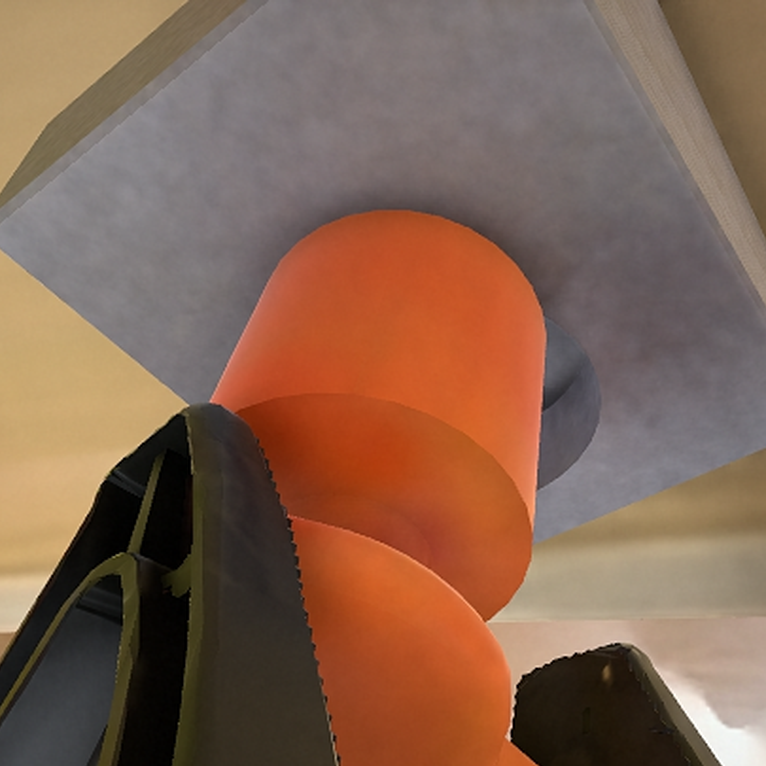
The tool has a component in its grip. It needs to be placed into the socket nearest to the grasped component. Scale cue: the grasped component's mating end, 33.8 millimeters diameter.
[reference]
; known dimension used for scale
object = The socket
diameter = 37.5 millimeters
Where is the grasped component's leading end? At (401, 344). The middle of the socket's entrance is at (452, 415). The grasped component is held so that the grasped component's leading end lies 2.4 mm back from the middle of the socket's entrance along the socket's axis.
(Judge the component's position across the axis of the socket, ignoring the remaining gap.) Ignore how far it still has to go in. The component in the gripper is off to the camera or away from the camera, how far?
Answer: To the camera, 13.2 mm.
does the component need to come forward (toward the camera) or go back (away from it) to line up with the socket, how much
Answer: back, 13.2 mm
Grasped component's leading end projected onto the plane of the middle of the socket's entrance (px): (402, 331)
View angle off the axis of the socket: 43.0 degrees
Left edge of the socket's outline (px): (304, 410)
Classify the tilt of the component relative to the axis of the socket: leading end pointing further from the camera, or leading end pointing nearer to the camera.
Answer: Further
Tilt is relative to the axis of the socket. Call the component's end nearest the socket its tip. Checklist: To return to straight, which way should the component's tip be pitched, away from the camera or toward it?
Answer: The tip should be pitched 5.0° toward the camera.
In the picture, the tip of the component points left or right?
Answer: right
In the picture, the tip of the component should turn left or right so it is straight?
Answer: left
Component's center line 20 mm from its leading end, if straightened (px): (393, 469)
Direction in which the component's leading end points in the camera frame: [0.08, -0.64, 0.76]
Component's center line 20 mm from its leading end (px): (379, 456)
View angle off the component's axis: 34.1 degrees
